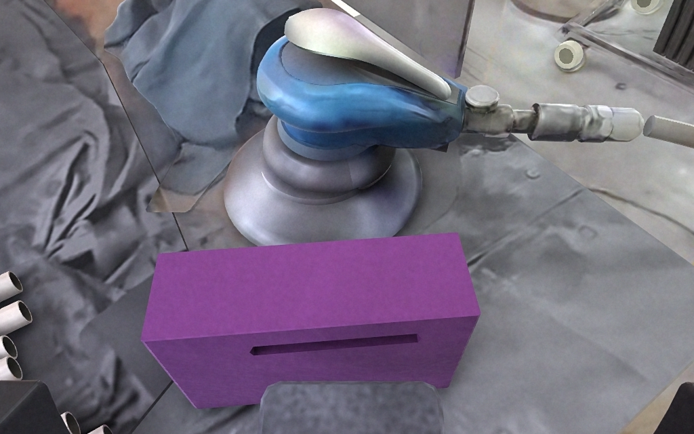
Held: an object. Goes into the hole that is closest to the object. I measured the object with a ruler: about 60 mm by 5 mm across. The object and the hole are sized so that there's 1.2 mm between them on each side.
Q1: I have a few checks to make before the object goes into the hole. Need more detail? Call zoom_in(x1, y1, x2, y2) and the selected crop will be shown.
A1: zoom_in(150, 64, 520, 434)
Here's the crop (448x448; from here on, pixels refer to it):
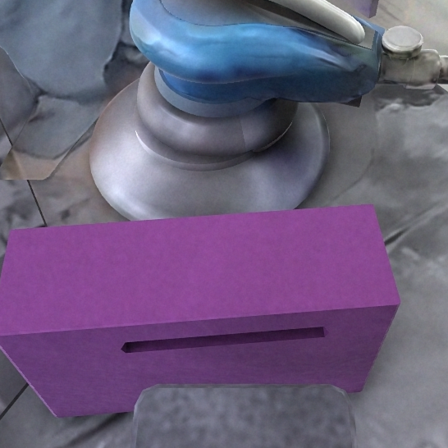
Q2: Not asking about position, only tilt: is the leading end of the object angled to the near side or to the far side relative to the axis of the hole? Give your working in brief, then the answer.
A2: If it were straight, the object would be seen about 70° from end-on
It's seen about 73° from end-on
Its back end leans 73 - 70 = 3° to the far side, so its leading end points to the near side
=> near side
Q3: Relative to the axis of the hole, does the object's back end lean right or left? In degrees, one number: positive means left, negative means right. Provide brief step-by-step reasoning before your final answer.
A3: Leading end at (243, 383)
10 mm back along its center line: (243, 421)
If it were straight, that would be at (246, 420)
The difference has a component of 3.2 px left
At about 3.71 px/mm, that's 3.2 / 3.71 = 0.9 mm
Its back end leans asin(0.9 / 10) = 5° that way, so its leading end points right
=> 5
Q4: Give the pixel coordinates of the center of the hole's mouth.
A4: (225, 339)
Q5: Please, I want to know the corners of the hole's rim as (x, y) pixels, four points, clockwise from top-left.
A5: (118, 342), (329, 326), (327, 336), (122, 353)
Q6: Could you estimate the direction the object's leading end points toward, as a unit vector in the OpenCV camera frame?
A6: [0.00, -0.81, 0.58]
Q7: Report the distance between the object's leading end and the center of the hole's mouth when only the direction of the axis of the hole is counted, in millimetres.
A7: 14.3
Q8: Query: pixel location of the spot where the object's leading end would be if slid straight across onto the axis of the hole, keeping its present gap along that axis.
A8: (229, 387)
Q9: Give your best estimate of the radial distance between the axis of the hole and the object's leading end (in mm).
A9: 4.6
